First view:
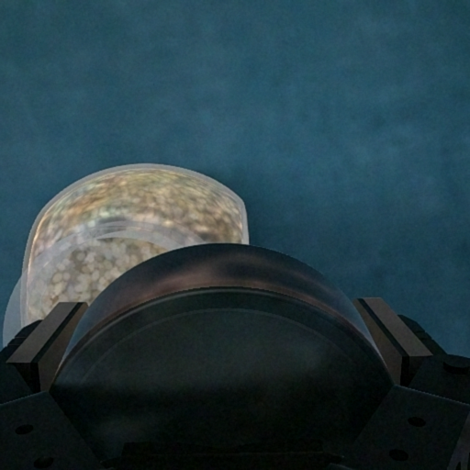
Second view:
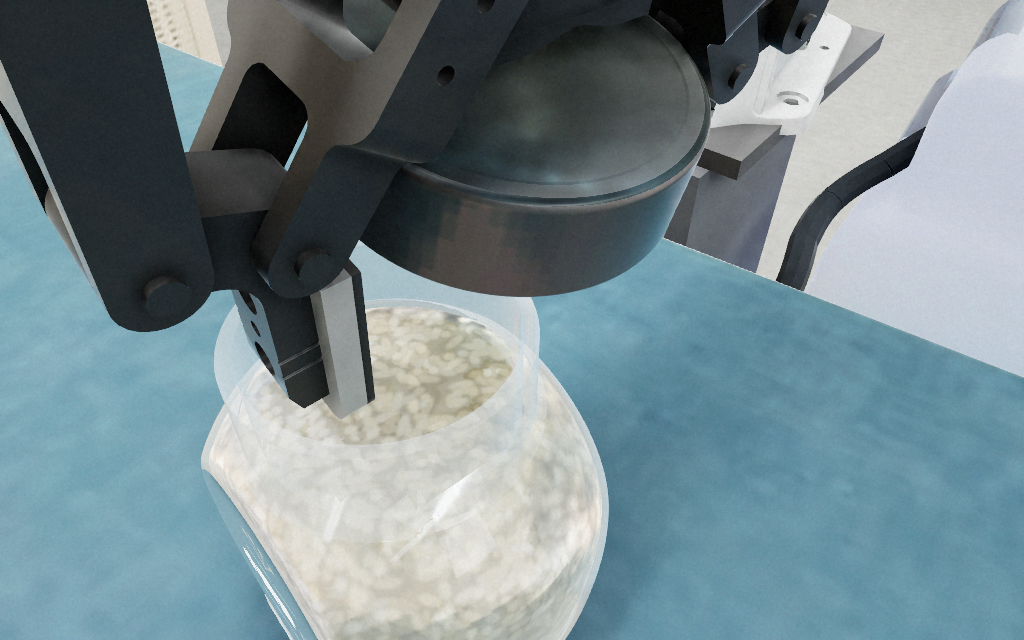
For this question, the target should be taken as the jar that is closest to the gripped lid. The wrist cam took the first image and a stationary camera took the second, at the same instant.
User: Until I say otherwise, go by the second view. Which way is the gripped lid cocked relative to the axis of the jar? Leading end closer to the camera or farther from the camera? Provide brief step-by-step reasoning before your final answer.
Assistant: If it were straight, the gripped lid would be seen about 60° from end-on
It's seen about 50° from end-on
Its tail end leans 60 - 50 = 10° closer to the camera, so its leading end points farther from the camera
=> farther
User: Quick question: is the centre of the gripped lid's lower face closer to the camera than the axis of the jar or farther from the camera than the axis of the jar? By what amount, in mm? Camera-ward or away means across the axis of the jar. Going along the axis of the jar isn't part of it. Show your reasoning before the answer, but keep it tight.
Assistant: The second view: leading end at [497, 155], jar at [380, 329]
The first view: leading end at [222, 386], jar at [119, 340]
Let g be the gap along the axis, d the offset away from the second view's camera, and s the offset to the right in the second view
s ≈ 23.9 mm
In the second view it looks 27.5 mm out along the axis: 0.73 g + 0.67 d - 0.08 s = 27.5
In the first view it looks -3.6 mm out along the axis: 0.33 g - 0.95 d - 0.03 s = -3.6
Solving: g = 28.4 mm, d = 12.9 mm
=> farther, 12.9 mm
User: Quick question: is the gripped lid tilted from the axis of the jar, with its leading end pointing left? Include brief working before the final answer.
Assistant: Leading end at [497, 155]
10 mm back along its center line: [506, 110]
If it were straight, that would be at [496, 103]
The difference has a component of 8.7 px right
At about 5.87 px/mm, that's 8.7 / 5.87 = 1.5 mm
Its tail end leans asin(1.5 / 10) = 9° that way, so its leading end points left
=> yes
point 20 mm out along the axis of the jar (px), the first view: [102, 365]
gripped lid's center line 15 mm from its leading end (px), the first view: [223, 433]
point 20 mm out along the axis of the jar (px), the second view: [366, 244]
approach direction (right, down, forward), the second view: [-0.01, 0.73, 0.68]
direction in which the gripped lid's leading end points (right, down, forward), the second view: [-0.18, 0.60, 0.78]
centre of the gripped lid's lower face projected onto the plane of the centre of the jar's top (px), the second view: [498, 277]
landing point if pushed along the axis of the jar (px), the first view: [222, 347]
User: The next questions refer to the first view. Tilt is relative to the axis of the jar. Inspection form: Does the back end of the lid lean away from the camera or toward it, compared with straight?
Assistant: The back end leans 13° away from the camera.
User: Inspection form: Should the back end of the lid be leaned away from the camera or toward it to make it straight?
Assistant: The back end should be leaned 13° toward the camera.
